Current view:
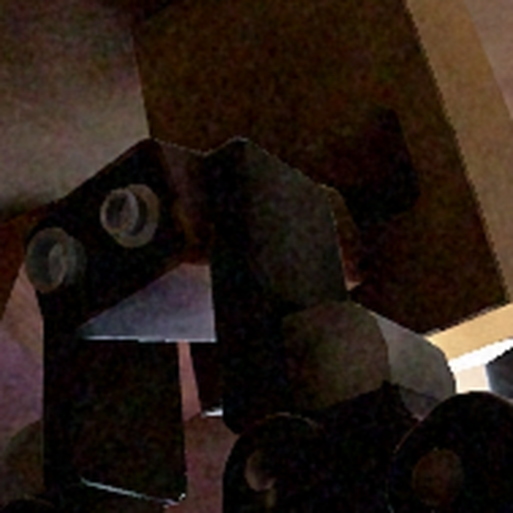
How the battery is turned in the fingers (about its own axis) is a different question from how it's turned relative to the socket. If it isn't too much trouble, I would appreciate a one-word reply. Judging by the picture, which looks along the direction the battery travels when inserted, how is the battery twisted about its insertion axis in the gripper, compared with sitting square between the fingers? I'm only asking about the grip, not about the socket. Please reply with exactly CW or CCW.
CCW

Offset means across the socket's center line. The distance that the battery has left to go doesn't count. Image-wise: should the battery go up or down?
Up

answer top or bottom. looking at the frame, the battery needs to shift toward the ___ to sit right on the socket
top

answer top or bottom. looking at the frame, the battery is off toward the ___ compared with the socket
bottom

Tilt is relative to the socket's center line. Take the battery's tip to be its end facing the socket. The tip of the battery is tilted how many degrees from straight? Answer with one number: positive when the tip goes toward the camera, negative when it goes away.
-4°

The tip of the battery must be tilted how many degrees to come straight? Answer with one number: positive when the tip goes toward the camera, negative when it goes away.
+4°

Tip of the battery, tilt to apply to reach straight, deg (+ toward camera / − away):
4°

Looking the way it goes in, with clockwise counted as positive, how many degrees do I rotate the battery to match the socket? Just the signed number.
+8

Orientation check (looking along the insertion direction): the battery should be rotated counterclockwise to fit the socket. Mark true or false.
False

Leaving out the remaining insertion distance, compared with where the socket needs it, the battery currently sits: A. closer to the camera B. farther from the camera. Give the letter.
B

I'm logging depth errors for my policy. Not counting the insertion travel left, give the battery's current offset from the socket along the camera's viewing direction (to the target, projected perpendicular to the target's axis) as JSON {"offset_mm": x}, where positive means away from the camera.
{"offset_mm": 3.5}

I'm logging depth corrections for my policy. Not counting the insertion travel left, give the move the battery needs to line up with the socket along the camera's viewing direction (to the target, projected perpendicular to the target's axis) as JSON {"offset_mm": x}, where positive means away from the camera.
{"offset_mm": -3.5}
